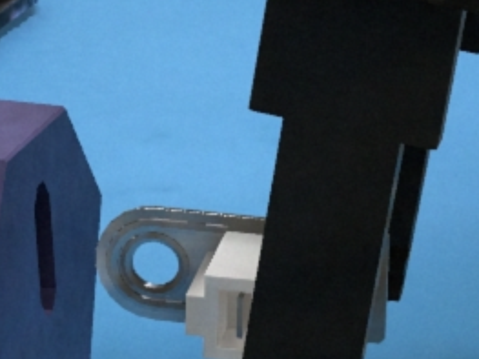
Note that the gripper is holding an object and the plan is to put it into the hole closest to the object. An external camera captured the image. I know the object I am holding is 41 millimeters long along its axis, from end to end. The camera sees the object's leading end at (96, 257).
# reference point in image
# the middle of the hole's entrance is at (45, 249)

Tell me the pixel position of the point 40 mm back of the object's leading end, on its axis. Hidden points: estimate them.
(380, 286)
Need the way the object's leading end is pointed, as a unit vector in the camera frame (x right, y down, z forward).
[-0.98, -0.10, 0.16]
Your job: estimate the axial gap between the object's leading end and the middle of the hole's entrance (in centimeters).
0.8 cm
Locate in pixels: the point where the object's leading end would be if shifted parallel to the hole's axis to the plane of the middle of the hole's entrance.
(45, 251)
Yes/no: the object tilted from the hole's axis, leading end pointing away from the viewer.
No
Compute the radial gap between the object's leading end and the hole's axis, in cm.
0.0 cm
